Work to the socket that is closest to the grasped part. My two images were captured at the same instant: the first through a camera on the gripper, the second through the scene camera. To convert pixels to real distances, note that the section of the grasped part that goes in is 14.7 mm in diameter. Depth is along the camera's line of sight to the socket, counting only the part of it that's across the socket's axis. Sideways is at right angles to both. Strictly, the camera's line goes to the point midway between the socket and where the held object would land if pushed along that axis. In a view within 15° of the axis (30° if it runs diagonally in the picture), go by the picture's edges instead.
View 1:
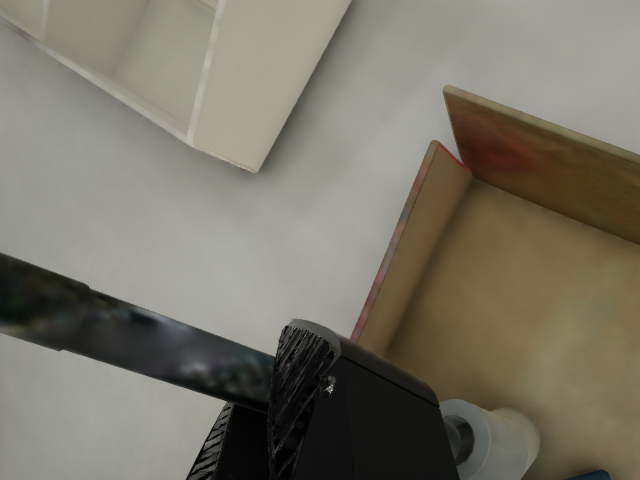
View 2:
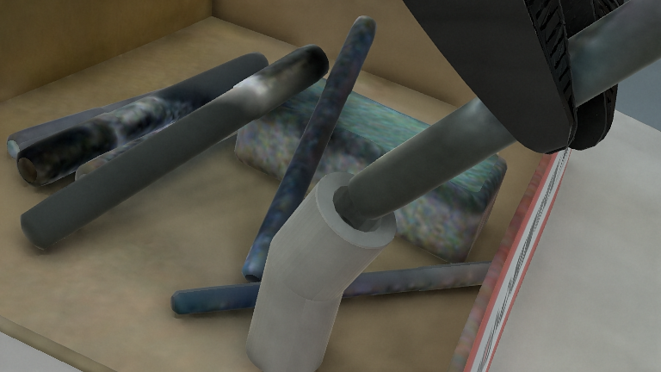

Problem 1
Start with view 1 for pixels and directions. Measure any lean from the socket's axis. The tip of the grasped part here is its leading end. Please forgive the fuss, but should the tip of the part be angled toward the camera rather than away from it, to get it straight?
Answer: No

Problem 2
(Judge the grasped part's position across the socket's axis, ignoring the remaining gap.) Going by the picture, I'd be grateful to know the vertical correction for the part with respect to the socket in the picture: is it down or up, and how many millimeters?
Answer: Up, 2 mm

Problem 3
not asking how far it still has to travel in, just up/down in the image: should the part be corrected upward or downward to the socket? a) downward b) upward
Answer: b
